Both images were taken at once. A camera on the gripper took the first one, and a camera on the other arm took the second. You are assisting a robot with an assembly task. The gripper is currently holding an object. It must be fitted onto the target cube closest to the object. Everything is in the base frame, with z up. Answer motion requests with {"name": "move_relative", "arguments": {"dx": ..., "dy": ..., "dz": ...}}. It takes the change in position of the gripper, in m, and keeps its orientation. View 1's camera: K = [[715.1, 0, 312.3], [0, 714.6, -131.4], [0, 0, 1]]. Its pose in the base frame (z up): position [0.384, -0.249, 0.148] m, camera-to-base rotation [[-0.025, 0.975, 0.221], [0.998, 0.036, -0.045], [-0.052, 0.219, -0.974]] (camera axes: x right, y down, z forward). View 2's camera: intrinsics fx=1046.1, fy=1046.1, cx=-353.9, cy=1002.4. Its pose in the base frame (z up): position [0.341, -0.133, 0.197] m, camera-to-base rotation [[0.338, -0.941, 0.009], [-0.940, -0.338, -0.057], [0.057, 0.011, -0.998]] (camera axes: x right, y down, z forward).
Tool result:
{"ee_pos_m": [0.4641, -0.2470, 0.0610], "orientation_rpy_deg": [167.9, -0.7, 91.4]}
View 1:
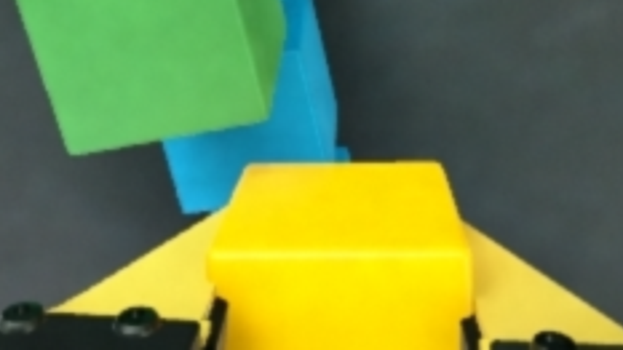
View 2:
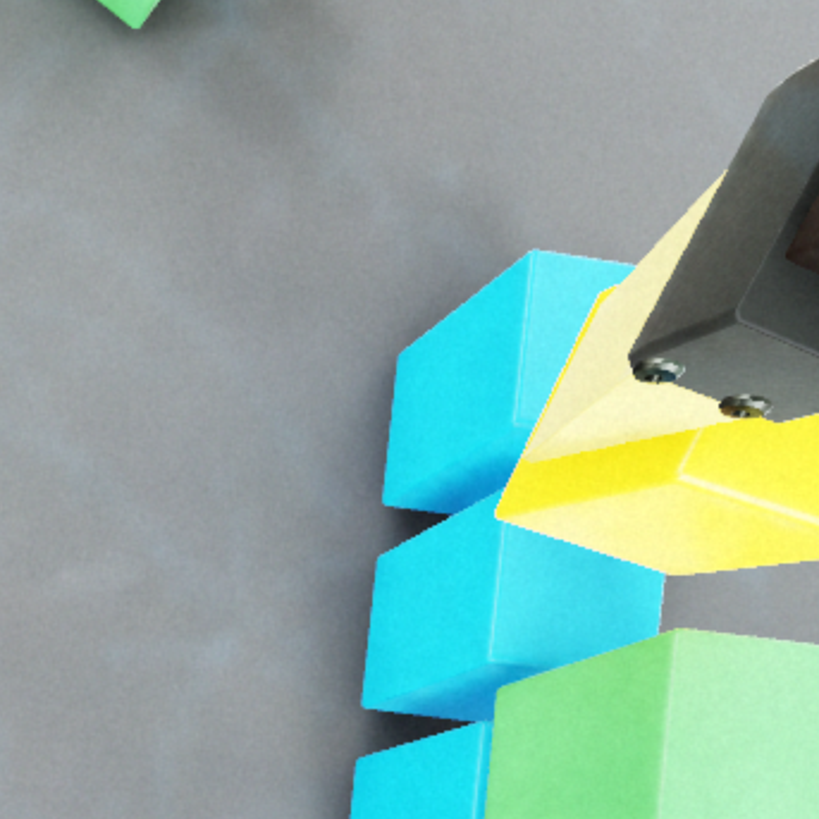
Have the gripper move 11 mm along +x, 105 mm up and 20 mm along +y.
{"name": "move_relative", "arguments": {"dx": 0.0110, "dy": 0.0200, "dz": 0.1050}}
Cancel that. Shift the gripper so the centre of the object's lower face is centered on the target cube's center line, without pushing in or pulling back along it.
{"name": "move_relative", "arguments": {"dx": -0.0035, "dy": -0.0202, "dz": 0.0000}}
